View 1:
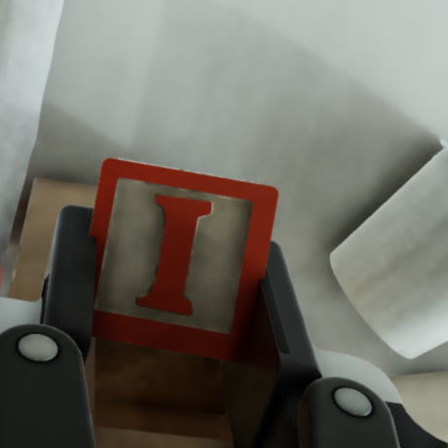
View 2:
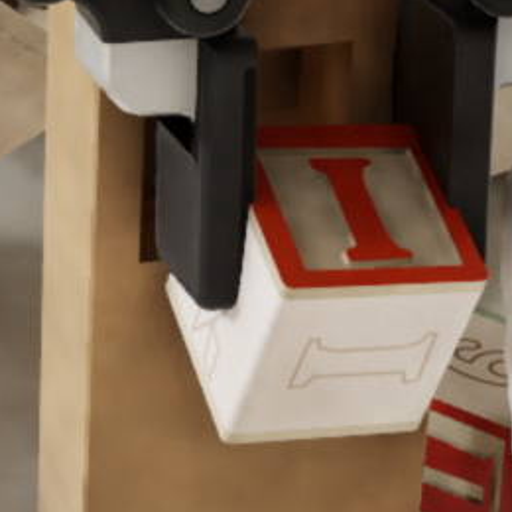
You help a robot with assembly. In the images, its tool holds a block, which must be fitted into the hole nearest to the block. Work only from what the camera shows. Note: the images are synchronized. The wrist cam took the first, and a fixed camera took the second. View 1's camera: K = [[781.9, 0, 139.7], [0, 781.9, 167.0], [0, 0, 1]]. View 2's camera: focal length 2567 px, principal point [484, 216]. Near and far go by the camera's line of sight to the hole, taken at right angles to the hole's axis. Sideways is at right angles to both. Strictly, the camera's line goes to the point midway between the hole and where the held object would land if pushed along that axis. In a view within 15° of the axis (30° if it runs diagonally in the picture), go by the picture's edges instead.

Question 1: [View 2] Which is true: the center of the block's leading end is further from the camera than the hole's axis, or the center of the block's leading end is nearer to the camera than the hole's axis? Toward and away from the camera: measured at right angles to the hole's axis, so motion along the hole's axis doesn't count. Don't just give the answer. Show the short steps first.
View 2: leading end at [289, 204], hole at [246, 152]
View 1: leading end at [158, 329], hole at [177, 379]
Let g be the gap along the axis, d the offset away from view 2's camera, and s the offset to the right in view 2
s ≈ 0.2 mm
In view 2 it looks 9.3 mm out along the axis: 0.56 g + 0.83 d = 9.3
In view 1 it looks 7.9 mm out along the axis: 0.84 g + 0.36 d - 0.42 s = 7.9
Solving: g = 6.6 mm, d = 6.7 mm
Answer: further
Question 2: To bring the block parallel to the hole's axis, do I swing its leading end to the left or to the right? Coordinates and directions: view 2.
left
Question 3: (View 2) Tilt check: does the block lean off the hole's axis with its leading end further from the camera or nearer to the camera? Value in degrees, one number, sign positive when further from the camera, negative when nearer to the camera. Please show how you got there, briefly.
Leading end at [289, 204]
20 mm back along its center line: [334, 310]
If it were straight, that would be at [344, 272]
The difference has a component of 27.8 px further from the camera
At about 5.94 px/mm, that's 27.8 / 5.94 = 4.7 mm
Its rear end leans asin(4.7 / 20) = 14° that way, so its leading end points nearer to the camera
Answer: -14
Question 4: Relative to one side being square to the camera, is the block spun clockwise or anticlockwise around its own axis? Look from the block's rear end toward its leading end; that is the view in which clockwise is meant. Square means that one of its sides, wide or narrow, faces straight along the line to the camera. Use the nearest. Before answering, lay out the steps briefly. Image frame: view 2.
Across its leading end, its midline runs from [190, 206] to [384, 201]
Square to the camera, that would run from [191, 245] to [387, 163]
So it's rolled about 31° clockwise
Answer: clockwise
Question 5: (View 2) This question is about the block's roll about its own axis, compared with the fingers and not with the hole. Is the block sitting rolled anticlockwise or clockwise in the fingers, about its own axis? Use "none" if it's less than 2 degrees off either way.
clockwise
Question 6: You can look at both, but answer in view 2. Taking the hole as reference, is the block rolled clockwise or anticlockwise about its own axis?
clockwise
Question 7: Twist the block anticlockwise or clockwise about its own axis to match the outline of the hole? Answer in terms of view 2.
anticlockwise
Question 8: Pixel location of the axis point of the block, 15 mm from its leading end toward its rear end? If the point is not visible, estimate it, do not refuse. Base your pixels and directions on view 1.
[172, 248]
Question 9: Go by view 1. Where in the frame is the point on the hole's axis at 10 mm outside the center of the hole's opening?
[187, 331]
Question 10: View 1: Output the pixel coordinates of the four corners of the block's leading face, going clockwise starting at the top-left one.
[85, 300], [228, 325], [248, 364], [71, 333]
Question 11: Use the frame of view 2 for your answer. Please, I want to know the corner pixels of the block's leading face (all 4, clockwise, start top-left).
[218, 125], [417, 124], [353, 275], [163, 282]
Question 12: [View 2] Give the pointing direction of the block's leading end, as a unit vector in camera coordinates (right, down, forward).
[-0.34, -0.71, 0.61]
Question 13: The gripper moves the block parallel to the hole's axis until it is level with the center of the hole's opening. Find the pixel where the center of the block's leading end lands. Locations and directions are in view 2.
[272, 182]
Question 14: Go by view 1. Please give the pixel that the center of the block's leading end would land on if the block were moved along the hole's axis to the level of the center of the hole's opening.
[152, 359]
